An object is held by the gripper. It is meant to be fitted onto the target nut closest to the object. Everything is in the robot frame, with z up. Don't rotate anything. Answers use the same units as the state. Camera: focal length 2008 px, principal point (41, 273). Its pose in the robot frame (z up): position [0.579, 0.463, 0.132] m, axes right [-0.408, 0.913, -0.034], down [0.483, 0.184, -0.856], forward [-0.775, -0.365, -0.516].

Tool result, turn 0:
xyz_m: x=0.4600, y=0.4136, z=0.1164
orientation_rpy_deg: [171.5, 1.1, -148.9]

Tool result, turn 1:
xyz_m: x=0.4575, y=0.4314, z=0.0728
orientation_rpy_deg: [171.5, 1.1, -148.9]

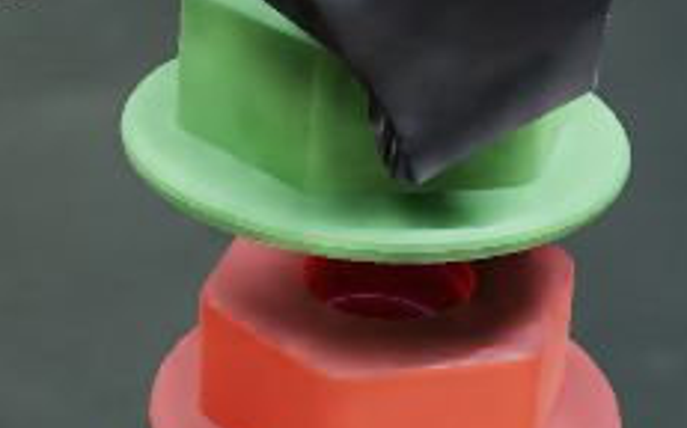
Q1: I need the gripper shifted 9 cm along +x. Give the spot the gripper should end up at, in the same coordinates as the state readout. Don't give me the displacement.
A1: x=0.5475, y=0.4314, z=0.0728
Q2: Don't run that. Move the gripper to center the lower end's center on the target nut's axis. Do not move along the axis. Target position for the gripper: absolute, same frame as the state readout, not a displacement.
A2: x=0.4569, y=0.4331, z=0.0728
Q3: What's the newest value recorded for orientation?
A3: [171.5, 1.1, -148.9]
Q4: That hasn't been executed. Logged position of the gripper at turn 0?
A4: x=0.4600, y=0.4136, z=0.1164
